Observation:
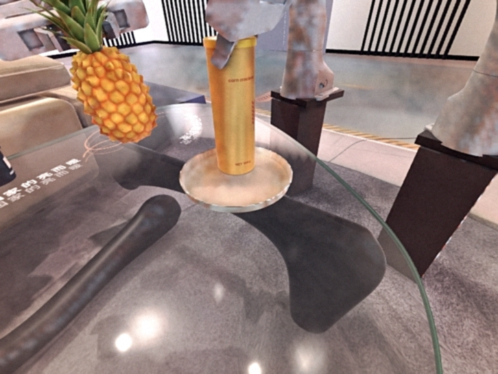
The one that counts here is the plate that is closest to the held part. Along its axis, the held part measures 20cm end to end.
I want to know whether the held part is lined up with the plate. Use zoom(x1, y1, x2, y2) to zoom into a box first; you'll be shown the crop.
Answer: zoom(100, 40, 360, 300)
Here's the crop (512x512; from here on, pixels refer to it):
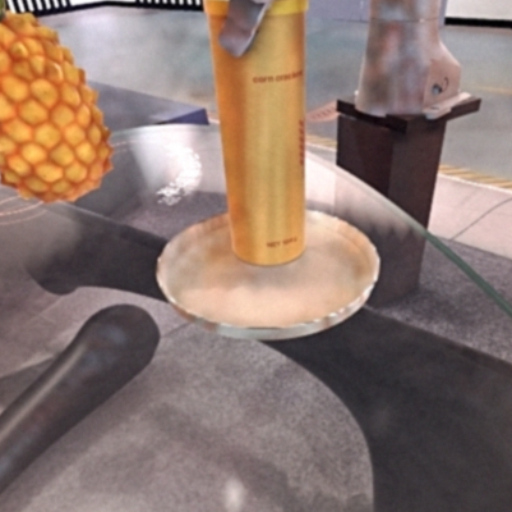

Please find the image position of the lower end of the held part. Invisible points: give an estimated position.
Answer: [269, 247]

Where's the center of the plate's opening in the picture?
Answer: [267, 256]

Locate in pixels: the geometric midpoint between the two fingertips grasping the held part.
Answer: [252, 40]

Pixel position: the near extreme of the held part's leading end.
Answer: [270, 267]

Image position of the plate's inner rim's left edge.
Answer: [159, 262]

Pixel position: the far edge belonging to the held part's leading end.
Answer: [268, 229]

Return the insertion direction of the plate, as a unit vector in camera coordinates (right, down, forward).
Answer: [0.01, 0.80, 0.60]

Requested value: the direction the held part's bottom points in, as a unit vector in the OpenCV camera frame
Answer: [0.02, 0.81, 0.59]

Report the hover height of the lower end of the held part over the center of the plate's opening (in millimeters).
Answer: 1

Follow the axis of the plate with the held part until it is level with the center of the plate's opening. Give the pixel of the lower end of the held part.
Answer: [269, 248]

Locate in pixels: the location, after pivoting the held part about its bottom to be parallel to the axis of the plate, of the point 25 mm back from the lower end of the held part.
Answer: [268, 223]

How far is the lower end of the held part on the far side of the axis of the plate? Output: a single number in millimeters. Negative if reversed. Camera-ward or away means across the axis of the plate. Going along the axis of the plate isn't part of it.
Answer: +14

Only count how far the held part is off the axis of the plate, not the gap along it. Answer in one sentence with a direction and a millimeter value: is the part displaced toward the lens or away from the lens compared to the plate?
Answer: It is displaced 14 mm away from the lens.
